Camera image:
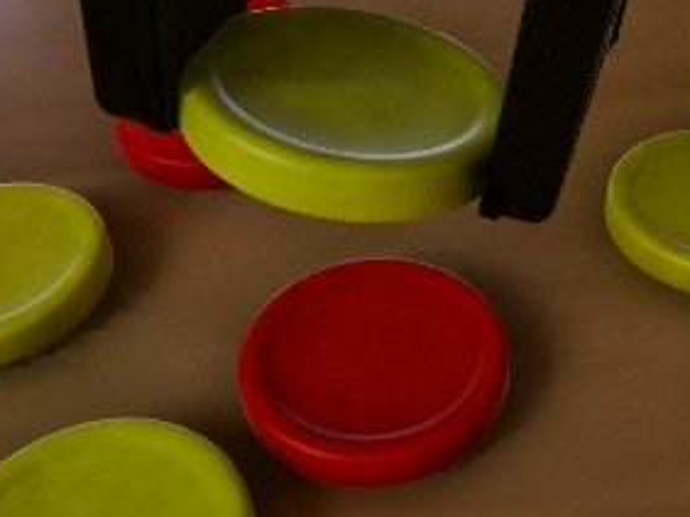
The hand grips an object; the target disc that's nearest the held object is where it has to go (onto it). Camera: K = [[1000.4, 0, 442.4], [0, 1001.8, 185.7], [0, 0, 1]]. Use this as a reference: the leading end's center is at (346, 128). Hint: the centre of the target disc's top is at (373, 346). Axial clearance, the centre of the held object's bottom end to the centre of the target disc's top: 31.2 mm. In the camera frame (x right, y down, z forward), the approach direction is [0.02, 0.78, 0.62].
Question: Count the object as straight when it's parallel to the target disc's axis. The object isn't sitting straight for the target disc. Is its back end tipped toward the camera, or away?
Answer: Away
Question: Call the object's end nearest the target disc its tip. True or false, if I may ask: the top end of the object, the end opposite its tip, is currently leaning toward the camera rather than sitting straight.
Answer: False
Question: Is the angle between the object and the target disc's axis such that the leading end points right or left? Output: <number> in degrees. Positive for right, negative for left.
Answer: -12
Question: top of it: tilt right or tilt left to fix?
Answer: left
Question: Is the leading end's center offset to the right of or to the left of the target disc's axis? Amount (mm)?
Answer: Left, 0.8 mm
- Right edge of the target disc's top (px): (508, 332)
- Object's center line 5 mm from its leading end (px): (352, 83)
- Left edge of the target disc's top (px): (235, 360)
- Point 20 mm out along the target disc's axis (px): (362, 215)
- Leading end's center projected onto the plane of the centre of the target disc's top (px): (366, 347)
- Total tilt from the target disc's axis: 12°
